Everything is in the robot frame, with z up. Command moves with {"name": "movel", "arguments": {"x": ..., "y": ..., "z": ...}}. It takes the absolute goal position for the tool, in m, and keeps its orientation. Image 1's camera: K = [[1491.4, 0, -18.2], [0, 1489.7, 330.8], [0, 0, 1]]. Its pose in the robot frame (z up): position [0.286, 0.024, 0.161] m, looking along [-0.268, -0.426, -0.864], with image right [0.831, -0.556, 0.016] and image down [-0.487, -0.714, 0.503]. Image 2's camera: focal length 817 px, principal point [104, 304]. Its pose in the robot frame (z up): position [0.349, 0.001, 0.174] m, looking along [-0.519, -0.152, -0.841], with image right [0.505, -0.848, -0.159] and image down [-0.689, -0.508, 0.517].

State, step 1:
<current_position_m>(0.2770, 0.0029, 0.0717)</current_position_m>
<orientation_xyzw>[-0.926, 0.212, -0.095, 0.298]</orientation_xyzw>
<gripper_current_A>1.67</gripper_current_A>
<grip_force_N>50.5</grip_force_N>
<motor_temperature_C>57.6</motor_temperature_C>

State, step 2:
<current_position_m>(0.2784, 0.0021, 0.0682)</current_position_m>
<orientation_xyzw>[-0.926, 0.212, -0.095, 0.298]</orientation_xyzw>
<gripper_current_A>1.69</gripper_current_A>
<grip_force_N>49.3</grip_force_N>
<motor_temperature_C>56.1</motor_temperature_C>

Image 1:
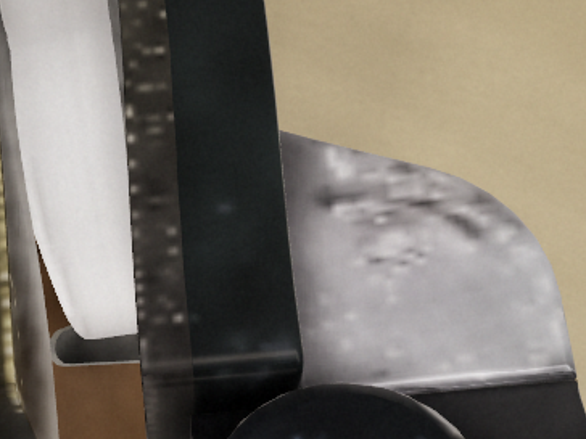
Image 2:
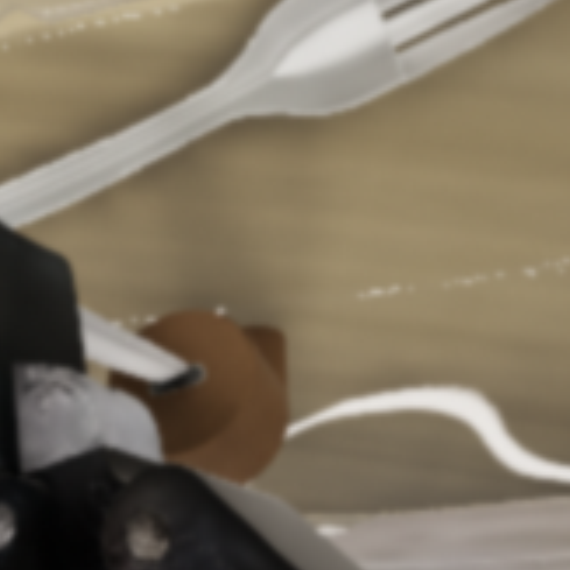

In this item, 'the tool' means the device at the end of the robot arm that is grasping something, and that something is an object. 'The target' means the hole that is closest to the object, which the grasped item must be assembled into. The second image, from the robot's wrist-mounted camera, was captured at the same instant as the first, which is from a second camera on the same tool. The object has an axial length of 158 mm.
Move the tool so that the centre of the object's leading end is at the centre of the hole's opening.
{"name": "movel", "arguments": {"x": 0.2773, "y": 0.0013, "z": 0.0681}}

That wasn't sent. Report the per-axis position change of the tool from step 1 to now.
(0.0014, -0.0008, -0.0035)

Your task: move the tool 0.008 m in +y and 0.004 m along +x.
{"name": "movel", "arguments": {"x": 0.2824, "y": 0.0101, "z": 0.0682}}
